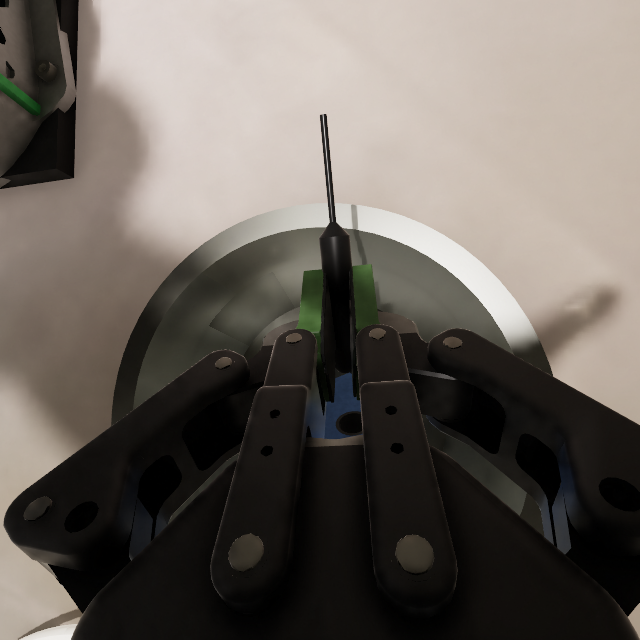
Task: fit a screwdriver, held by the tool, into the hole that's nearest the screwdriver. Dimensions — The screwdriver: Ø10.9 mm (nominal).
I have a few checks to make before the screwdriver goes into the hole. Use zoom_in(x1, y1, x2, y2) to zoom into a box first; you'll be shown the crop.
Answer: zoom_in(260, 260, 480, 480)
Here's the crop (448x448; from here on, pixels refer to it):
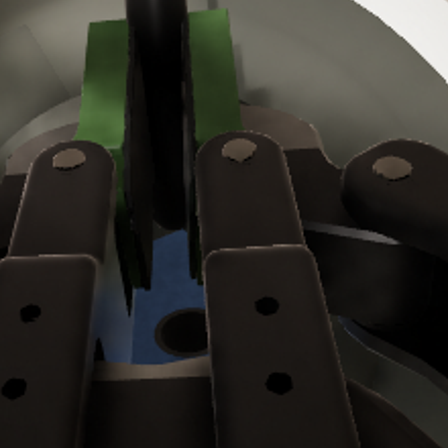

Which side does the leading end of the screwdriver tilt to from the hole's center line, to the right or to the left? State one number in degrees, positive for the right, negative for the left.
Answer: -2

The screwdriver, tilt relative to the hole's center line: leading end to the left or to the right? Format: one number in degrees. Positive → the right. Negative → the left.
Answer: -2

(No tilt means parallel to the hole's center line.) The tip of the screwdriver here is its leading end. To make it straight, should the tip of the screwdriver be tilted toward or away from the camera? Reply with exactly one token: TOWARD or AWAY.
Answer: AWAY

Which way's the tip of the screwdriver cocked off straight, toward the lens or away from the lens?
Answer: Toward

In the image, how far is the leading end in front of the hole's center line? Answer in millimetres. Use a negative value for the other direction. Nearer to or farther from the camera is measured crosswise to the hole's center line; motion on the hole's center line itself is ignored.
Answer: 0.5

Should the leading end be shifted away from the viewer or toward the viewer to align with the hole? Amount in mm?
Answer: away, 0.5 mm
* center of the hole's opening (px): (190, 331)
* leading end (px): (175, 224)
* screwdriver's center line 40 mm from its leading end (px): (156, 9)
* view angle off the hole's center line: 49 degrees
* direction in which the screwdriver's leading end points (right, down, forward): [0.10, 0.97, 0.20]
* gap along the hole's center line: 26.2 mm
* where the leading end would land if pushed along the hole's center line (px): (189, 333)
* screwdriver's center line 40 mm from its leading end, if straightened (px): (149, 23)
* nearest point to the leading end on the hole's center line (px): (176, 223)
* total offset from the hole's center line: 0.5 mm
